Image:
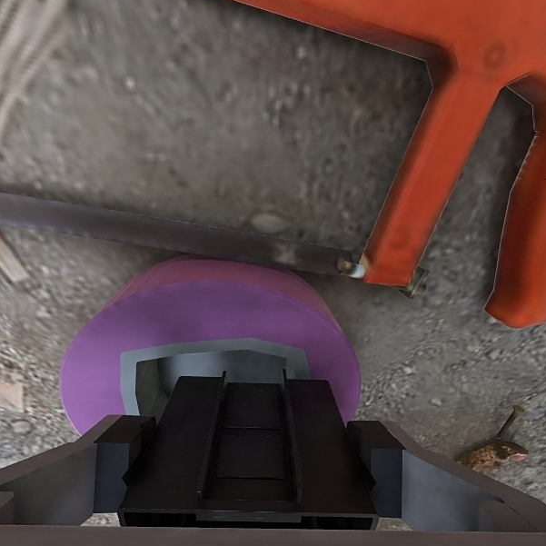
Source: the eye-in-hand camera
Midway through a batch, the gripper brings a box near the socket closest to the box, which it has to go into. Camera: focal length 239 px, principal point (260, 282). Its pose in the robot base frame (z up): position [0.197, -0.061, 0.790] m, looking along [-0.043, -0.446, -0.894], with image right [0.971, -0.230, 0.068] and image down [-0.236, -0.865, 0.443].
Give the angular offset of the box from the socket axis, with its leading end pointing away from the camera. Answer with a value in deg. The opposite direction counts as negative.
7
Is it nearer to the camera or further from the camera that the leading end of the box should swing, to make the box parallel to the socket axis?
Nearer
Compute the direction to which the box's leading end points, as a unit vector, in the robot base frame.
[0.04, -0.14, -0.99]
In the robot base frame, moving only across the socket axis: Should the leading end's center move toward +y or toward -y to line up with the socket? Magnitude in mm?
+y, 9.5 mm
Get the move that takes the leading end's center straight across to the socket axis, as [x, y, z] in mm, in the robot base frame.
[-13.9, 9.5, 0.0]
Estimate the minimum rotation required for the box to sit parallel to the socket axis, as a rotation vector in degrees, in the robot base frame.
[8, 2, 0]
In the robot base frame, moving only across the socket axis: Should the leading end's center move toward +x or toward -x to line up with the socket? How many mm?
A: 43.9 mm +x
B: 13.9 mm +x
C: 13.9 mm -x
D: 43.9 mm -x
C
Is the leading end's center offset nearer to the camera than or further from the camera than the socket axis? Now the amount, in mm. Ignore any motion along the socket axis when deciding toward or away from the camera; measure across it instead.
Further, 5.0 mm
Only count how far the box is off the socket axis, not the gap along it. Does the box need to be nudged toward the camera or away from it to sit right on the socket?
Toward it
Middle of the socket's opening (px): (218, 410)
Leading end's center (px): (252, 433)
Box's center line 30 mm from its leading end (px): (249, 513)
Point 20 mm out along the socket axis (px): (214, 456)
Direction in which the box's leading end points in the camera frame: [0.00, -0.33, 0.94]
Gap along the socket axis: 8.3 mm
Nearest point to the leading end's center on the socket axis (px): (217, 427)
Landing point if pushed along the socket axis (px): (251, 416)
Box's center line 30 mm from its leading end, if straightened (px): (255, 519)
